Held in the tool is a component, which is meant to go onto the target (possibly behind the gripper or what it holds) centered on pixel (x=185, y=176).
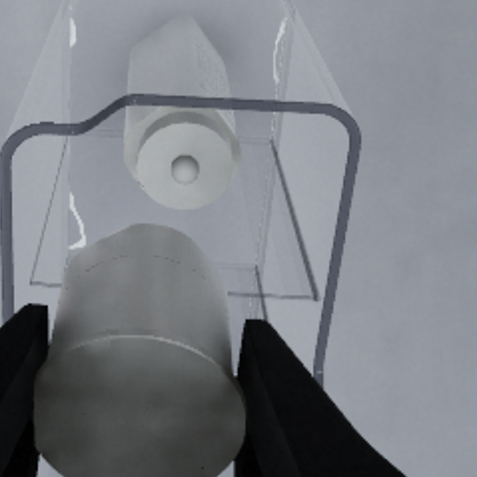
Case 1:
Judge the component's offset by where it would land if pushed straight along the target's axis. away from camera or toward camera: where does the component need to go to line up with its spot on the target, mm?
away from camera, 3 mm
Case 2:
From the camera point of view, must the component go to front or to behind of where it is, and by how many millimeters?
To behind, 3 mm
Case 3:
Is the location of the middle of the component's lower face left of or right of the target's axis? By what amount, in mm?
left, 7 mm
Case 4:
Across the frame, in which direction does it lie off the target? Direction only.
left
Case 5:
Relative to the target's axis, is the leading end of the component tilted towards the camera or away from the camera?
towards
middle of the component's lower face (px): x=144, y=293
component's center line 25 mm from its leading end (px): x=136, y=416
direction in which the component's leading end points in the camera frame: [0.05, -0.49, 0.87]
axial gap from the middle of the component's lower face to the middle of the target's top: 46 mm
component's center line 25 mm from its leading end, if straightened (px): x=140, y=408
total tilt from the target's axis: 3°
